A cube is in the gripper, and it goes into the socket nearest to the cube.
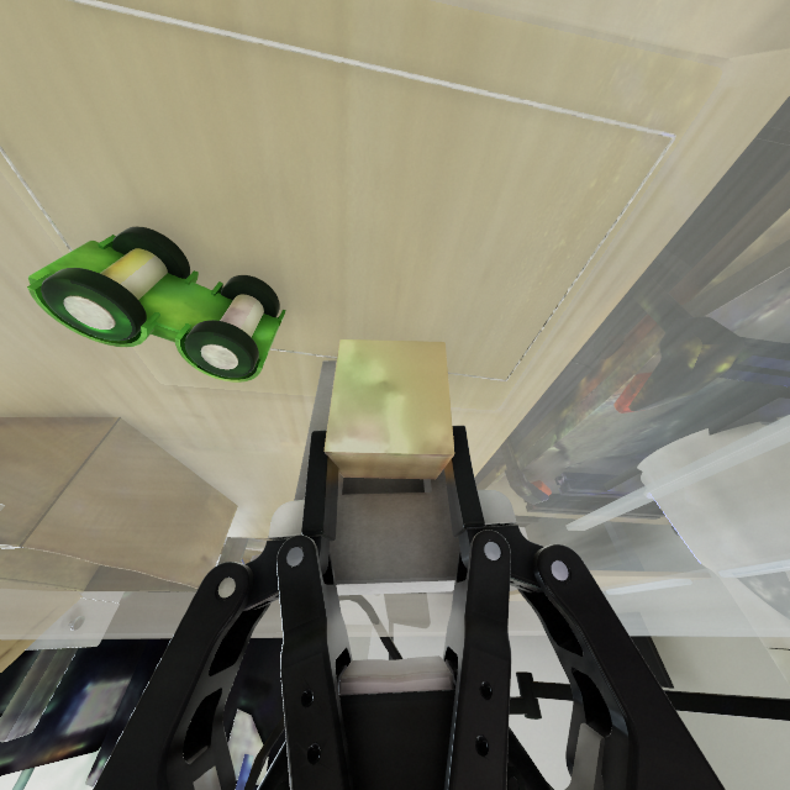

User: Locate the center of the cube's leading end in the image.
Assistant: (390, 430)
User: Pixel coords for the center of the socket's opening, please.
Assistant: (382, 446)
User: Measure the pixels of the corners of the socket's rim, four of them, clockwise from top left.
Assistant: (342, 408), (422, 407), (432, 492), (332, 494)
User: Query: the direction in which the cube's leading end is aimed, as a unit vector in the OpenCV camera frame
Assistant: [-0.01, 0.46, 0.89]
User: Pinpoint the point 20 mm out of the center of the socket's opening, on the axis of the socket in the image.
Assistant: (381, 425)
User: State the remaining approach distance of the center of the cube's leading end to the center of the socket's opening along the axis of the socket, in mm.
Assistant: 6 mm
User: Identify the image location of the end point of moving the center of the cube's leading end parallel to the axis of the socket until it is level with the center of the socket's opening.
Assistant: (390, 436)
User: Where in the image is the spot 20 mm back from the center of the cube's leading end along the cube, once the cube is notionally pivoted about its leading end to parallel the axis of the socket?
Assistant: (390, 408)
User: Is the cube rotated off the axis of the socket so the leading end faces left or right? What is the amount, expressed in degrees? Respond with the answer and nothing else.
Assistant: 0°
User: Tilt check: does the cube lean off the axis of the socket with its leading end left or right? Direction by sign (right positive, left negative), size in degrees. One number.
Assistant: 0
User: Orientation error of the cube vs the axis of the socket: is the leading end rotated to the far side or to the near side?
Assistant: Far side
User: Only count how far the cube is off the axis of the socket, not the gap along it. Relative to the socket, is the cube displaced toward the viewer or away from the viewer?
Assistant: Away from the viewer
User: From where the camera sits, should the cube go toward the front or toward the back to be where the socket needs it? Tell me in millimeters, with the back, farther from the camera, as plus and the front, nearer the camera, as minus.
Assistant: -6 mm
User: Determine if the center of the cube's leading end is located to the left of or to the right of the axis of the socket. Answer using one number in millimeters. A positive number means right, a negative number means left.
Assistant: 5
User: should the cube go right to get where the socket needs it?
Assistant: no
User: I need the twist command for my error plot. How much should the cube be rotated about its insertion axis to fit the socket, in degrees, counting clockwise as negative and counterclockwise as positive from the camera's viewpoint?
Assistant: 3°
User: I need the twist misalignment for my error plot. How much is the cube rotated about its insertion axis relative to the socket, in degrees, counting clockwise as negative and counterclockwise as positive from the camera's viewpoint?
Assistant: -3°
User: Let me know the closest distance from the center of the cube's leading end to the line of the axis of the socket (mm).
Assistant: 8
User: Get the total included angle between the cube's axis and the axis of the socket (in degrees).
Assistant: 13
